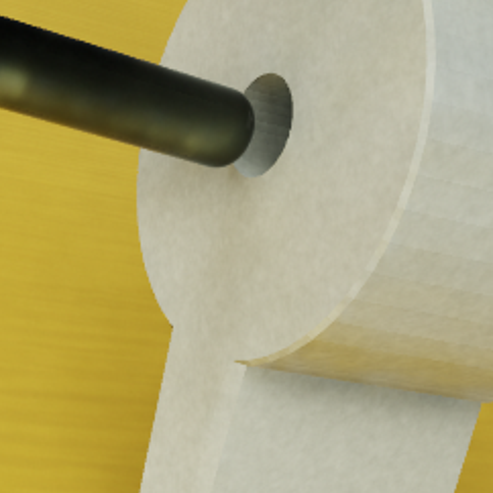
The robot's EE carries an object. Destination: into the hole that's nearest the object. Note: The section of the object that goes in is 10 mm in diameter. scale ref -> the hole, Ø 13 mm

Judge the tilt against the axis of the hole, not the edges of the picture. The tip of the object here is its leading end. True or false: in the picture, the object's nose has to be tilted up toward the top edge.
True
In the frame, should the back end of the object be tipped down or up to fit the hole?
down
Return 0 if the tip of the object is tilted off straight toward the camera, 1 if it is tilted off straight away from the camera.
1
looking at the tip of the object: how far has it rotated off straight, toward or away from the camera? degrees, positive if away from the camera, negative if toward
+3°
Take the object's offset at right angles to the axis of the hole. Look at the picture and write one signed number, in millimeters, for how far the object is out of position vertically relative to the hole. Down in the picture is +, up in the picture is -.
+2 mm
